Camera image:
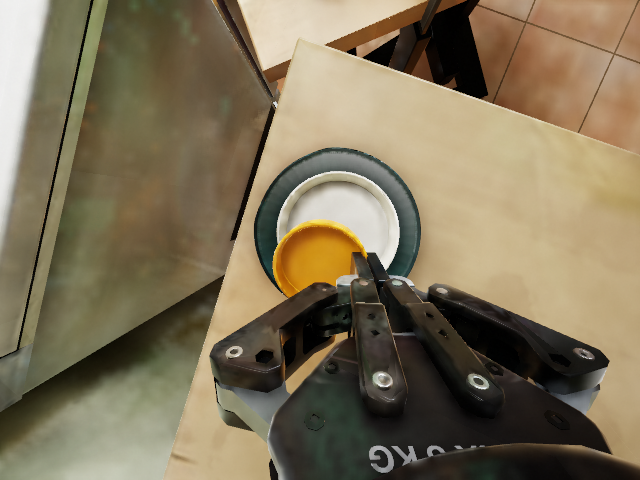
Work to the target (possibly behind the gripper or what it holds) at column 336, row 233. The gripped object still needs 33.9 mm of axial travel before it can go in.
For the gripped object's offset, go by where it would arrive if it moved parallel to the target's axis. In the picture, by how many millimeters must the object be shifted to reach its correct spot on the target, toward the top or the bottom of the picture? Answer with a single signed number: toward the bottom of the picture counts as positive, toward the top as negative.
-14.9 mm
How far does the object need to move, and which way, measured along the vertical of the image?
14.9 mm toward the top
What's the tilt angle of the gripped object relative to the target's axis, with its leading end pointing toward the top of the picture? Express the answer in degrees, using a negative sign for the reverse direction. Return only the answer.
12
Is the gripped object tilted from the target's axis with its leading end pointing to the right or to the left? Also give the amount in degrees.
2° right
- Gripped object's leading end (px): (321, 261)
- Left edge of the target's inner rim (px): (279, 233)
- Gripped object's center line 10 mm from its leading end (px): (320, 268)
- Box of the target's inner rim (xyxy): [279, 175, 394, 289]
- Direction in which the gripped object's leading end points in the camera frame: [0.08, -0.33, 0.94]
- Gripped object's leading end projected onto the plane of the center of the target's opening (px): (323, 252)
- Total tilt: 13°
